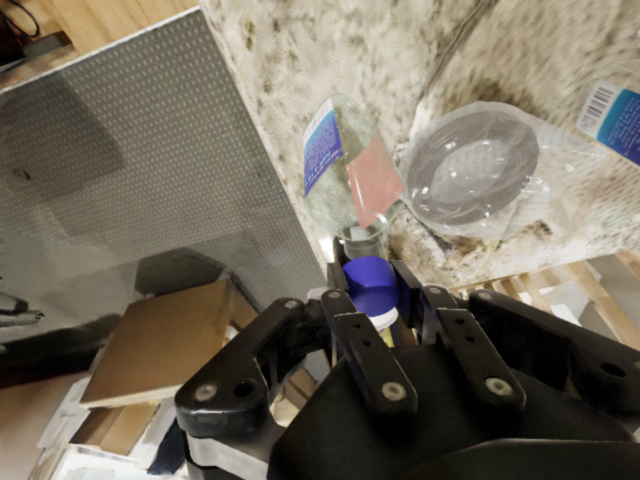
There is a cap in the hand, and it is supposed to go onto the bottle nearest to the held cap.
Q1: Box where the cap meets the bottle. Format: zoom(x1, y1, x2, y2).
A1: zoom(290, 190, 430, 330)
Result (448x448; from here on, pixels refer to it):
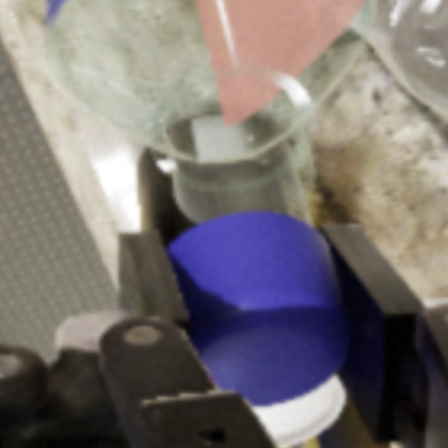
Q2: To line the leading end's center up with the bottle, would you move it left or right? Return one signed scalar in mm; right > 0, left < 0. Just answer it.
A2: 4
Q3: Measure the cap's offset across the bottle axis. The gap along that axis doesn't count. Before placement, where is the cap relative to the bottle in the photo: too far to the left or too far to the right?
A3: It's too far to the left.
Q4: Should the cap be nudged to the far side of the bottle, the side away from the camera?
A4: No
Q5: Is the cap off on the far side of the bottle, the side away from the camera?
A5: Yes
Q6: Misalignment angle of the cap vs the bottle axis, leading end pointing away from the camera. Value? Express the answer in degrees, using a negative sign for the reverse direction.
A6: -1.0
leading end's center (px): (241, 270)
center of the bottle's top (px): (245, 184)
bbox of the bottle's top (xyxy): [175, 131, 316, 232]
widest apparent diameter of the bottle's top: 143 px
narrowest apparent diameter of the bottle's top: 99 px
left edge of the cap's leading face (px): (154, 288)
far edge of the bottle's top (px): (254, 231)
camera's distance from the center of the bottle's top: 17.3 cm
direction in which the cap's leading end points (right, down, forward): [-0.06, -0.69, 0.72]
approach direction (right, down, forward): [-0.05, -0.68, 0.73]
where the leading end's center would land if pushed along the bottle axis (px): (229, 215)
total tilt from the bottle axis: 1.0 deg
